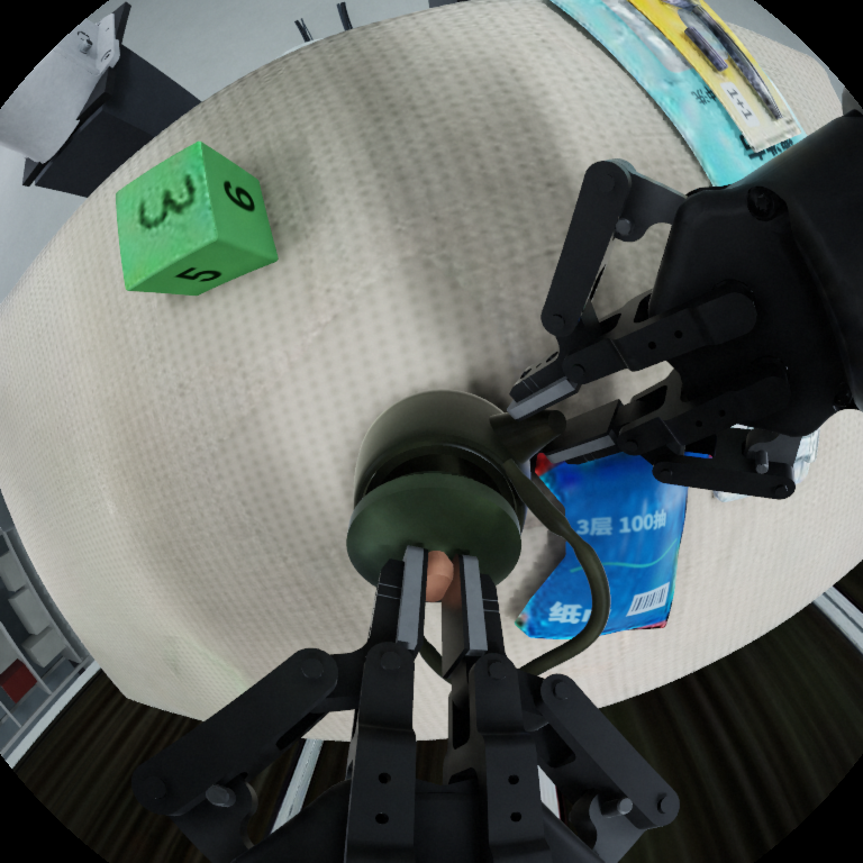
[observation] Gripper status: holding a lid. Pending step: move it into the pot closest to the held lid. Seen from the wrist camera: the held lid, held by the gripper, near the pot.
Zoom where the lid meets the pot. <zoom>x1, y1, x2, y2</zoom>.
<zoom>330, 370, 620, 660</zoom>
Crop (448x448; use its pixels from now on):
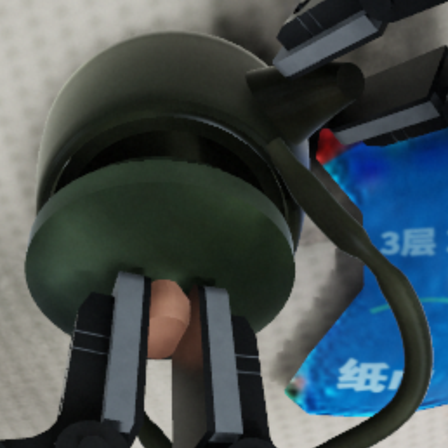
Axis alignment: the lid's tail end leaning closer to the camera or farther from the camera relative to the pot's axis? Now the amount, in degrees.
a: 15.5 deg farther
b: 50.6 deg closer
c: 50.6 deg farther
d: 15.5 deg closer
a
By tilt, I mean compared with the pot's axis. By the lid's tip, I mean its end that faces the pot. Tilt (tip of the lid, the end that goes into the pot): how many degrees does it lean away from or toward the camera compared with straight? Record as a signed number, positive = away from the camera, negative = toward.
-15.5°
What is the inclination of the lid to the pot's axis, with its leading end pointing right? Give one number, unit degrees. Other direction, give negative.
-4.3
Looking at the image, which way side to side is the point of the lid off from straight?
Left
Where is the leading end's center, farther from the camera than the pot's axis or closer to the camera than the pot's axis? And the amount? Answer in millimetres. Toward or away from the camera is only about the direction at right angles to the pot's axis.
4 mm closer
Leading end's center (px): [160, 243]
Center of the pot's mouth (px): [166, 233]
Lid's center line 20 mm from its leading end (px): [159, 302]
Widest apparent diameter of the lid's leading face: 216 px
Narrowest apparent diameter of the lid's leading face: 153 px
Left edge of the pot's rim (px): [46, 217]
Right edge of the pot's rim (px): [287, 246]
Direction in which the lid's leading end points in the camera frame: [0.02, -0.50, 0.86]
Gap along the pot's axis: 13 mm
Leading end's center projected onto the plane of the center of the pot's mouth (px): [163, 220]
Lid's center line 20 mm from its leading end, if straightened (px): [155, 285]
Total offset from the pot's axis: 4 mm
